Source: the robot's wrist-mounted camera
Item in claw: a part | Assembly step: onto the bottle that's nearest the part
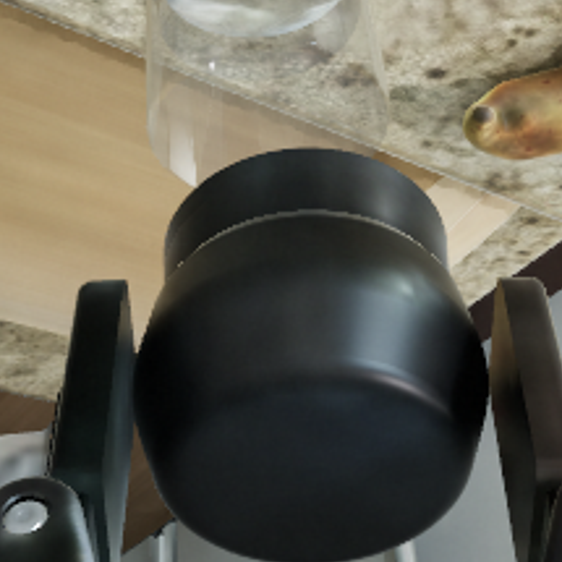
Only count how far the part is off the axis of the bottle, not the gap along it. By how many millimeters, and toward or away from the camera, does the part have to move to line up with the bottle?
4 mm toward the camera.
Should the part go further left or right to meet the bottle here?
left
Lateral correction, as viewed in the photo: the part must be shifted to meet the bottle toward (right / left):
Left
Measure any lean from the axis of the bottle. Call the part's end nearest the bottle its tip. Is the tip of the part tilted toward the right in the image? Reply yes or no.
yes
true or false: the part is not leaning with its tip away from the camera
false
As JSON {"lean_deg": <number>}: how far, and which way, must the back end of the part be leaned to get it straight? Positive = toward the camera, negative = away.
{"lean_deg": -13}
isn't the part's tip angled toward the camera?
no
